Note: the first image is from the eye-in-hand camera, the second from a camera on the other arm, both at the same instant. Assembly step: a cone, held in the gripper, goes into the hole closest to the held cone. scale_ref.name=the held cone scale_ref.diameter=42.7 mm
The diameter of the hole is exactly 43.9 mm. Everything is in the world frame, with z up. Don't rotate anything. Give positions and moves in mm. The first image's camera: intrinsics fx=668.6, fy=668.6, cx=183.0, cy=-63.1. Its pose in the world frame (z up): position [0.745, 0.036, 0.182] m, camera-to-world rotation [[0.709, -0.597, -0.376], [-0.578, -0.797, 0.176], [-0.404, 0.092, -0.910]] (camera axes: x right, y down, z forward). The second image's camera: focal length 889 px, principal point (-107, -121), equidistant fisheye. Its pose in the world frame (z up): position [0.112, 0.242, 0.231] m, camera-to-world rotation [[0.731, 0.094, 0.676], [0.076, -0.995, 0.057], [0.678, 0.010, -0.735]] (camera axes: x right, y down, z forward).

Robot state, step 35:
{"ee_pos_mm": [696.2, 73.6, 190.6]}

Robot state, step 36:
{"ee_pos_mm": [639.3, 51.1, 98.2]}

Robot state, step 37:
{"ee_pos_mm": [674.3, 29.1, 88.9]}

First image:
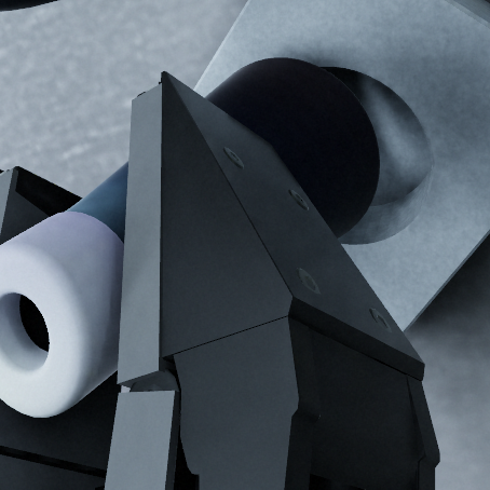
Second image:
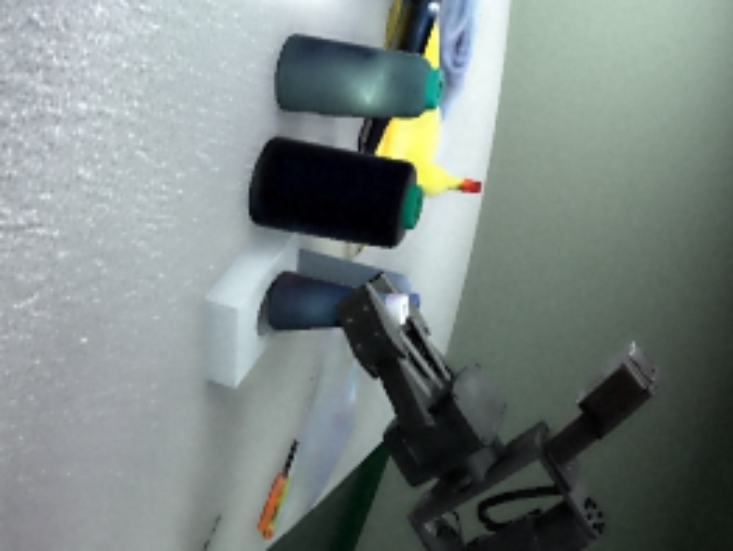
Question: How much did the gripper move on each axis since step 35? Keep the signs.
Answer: [-21.9, -44.5, -101.7]

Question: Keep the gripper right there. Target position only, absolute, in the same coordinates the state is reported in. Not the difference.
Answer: [674.3, 29.1, 88.9]
